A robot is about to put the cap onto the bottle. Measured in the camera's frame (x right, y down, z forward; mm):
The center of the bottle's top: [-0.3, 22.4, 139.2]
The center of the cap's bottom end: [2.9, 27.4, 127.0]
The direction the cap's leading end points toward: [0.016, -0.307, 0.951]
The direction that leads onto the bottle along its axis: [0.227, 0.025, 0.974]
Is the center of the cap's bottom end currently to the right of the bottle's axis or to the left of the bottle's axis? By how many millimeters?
5.8 mm right
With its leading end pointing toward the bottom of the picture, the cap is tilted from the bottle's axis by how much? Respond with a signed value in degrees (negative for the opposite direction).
-19
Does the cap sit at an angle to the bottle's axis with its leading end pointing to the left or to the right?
Left
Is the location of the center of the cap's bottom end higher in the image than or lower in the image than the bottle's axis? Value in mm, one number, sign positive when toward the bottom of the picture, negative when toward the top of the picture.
5.3
